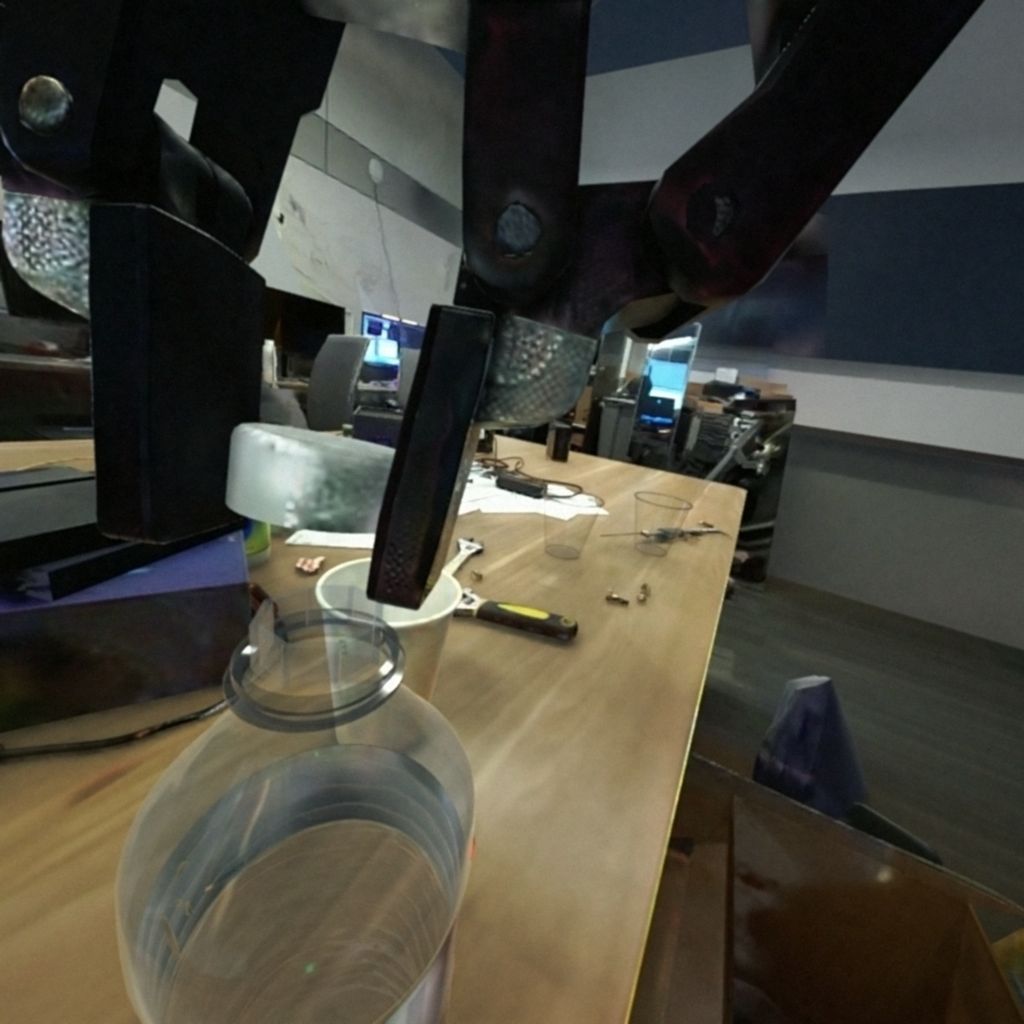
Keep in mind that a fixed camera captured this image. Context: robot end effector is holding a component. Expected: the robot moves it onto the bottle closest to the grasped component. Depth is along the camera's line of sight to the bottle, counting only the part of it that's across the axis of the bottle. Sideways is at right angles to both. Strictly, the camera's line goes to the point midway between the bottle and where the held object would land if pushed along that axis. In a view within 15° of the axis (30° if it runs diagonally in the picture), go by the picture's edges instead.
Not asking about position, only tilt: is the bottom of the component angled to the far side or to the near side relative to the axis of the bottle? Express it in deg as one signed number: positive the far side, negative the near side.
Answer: -6

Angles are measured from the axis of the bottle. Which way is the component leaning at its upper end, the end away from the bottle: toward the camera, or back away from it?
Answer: Back away from it

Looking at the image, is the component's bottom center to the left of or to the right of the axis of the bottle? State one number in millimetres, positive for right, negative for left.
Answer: -0.3

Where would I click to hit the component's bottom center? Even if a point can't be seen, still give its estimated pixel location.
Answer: (321, 510)

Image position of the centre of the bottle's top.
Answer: (322, 612)

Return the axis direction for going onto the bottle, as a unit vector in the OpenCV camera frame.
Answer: [-0.14, 0.95, 0.29]

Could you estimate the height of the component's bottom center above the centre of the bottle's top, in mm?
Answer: 18.4 mm

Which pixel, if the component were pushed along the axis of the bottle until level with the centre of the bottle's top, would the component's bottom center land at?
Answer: (320, 612)

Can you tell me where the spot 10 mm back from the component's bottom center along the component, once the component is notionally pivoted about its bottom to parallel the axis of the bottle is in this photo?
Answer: (322, 447)

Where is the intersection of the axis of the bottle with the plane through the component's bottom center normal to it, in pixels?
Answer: (323, 510)
